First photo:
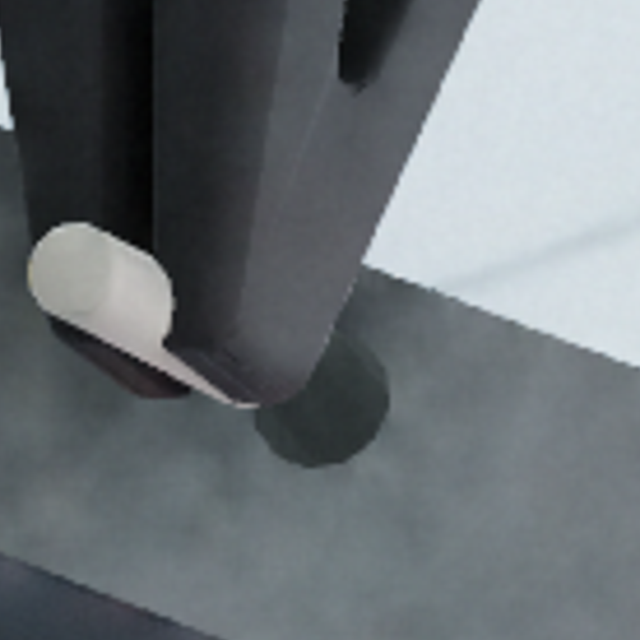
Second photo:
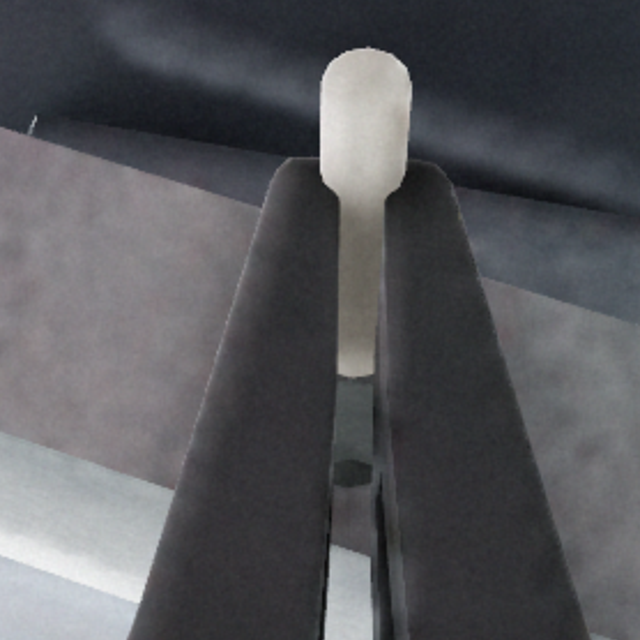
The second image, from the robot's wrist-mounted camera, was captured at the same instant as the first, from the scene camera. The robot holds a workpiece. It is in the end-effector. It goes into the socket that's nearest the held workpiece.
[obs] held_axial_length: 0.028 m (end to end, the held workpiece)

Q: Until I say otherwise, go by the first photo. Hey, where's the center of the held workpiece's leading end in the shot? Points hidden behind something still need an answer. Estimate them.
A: (252, 364)
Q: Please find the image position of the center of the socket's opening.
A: (320, 399)
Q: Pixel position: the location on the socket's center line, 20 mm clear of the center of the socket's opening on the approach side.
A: (211, 281)
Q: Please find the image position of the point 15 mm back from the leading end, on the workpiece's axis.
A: (157, 314)
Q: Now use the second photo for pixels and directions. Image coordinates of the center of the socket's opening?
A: (350, 432)
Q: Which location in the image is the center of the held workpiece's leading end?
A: (353, 347)
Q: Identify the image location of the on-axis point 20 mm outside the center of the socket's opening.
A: (350, 318)
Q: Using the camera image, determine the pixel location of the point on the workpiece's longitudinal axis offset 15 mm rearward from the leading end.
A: (360, 216)
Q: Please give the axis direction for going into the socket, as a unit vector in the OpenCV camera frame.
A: [0.01, 0.53, 0.85]
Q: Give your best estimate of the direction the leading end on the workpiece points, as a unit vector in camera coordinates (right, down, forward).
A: [-0.01, 0.64, 0.77]
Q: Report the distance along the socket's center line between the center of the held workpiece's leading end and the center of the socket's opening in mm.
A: 11.3 mm
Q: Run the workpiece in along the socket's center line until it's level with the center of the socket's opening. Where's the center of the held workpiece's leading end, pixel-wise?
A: (353, 409)
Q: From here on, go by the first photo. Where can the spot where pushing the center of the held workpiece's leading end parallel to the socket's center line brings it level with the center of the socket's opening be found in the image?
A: (313, 429)
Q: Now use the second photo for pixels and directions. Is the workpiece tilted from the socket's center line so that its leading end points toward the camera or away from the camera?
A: toward
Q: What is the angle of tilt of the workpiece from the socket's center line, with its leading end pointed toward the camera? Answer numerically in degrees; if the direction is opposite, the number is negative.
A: 8
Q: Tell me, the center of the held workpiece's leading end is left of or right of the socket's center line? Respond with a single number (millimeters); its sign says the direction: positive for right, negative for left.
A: 0.2
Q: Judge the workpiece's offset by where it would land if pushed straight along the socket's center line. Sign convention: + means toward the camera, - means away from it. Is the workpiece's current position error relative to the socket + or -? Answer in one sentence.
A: The error is -.
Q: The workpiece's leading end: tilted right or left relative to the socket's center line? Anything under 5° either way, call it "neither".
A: neither
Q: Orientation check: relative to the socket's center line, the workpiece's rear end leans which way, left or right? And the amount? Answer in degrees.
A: right, 1°
